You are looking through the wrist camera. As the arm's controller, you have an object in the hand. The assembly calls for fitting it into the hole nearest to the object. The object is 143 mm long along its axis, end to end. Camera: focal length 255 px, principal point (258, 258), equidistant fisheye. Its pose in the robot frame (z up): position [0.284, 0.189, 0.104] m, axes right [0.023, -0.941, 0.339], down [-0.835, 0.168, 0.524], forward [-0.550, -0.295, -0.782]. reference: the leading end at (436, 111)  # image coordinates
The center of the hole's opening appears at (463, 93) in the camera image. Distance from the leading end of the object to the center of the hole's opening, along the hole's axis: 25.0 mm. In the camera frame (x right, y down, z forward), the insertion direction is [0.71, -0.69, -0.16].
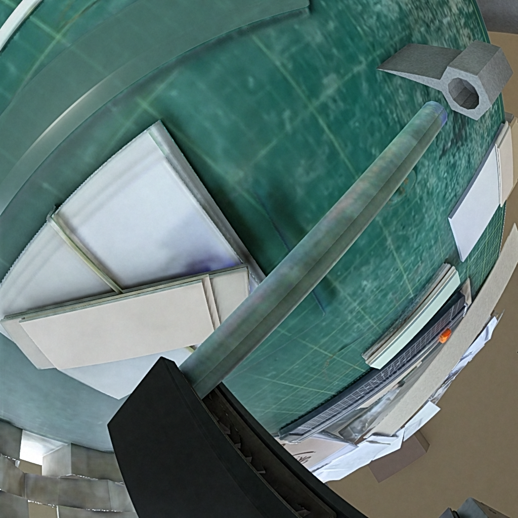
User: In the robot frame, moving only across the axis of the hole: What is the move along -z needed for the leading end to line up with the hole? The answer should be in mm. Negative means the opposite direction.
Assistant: 1.5
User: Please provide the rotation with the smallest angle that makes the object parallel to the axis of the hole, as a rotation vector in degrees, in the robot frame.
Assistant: [-9, -8, 7]
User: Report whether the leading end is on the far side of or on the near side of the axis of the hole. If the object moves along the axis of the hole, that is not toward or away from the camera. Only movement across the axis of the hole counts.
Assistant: near side
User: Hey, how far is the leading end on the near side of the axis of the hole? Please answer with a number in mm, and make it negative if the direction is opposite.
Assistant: 5.0
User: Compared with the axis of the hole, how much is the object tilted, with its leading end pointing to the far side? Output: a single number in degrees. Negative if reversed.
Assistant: 13.2
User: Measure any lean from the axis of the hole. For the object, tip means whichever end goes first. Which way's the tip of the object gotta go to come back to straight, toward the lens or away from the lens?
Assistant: Toward
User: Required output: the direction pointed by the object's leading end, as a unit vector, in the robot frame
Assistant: [0.57, -0.79, -0.20]
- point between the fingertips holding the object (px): (164, 405)
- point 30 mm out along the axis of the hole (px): (430, 130)
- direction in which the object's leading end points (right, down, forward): [0.69, -0.72, 0.08]
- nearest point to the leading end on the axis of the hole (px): (436, 123)
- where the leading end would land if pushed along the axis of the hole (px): (463, 82)
